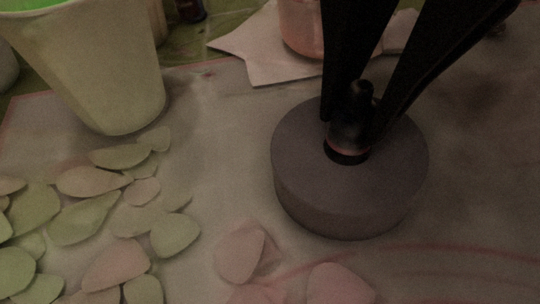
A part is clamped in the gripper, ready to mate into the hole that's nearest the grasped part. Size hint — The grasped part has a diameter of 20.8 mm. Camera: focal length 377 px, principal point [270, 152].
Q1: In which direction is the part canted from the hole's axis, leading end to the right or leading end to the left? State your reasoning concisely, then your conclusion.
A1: Leading end at [348, 140]
30 mm back along its center line: [362, 86]
If it were straight, that would be at [354, 93]
The difference has a component of 6.2 px to the right
At about 2.52 px/mm, that's 6.2 / 2.52 = 2.5 mm
Its back end leans asin(2.5 / 30) = 5° that way, so its leading end points to the left
Answer: Left

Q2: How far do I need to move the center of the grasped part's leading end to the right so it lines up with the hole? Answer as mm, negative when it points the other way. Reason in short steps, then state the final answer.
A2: Leading end at [348, 140], hole at [347, 146]
Gap along the axis ≈ 3.6 mm
Pushed straight in, it lands at [347, 145]
Its miss has a component of 0.2 px to the left
Scale that way ≈ 2.16 px/mm
Offset = 0.2 / 2.16 = 0.1 mm
Answer: 0.1

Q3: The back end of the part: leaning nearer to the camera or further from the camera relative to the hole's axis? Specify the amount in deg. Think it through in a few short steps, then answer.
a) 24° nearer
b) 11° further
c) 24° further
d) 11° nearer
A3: If it were straight, the part would be seen about 39° from end-on
It's seen about 50° from end-on
Its back end leans 50 - 39 = 11° further from the camera, so its leading end points nearer to the camera
Answer: b
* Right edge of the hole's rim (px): [372, 149]
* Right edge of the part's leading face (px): [370, 145]
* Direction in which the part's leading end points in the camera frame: [-0.05, 0.72, 0.69]
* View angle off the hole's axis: 38°
